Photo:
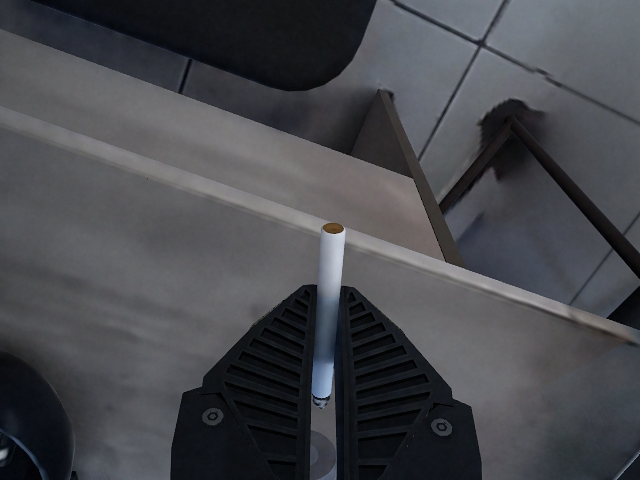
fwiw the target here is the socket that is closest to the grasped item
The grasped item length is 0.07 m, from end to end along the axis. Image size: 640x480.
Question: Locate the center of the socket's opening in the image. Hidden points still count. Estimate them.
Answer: (303, 453)
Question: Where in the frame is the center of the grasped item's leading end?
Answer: (320, 405)
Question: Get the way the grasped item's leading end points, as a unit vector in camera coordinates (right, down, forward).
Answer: [-0.05, 0.83, 0.55]
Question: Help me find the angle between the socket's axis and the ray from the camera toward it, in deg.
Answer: 42 deg
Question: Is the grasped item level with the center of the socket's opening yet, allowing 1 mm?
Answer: No
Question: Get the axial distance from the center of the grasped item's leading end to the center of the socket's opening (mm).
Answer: 23 mm
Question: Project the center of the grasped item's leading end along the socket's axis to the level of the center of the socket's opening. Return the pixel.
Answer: (315, 454)
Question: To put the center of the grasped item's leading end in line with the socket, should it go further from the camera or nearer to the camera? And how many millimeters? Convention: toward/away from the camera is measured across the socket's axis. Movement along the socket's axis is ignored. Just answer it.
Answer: 0 mm
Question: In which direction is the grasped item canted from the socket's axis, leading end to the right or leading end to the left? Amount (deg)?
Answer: Right, 1 deg
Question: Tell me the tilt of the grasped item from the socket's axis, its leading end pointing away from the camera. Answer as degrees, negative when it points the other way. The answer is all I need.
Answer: +6
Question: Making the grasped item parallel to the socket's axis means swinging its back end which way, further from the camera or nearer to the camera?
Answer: Further
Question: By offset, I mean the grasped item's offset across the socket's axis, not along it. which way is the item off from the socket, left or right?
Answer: right
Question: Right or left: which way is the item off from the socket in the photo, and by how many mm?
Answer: Right, 4 mm
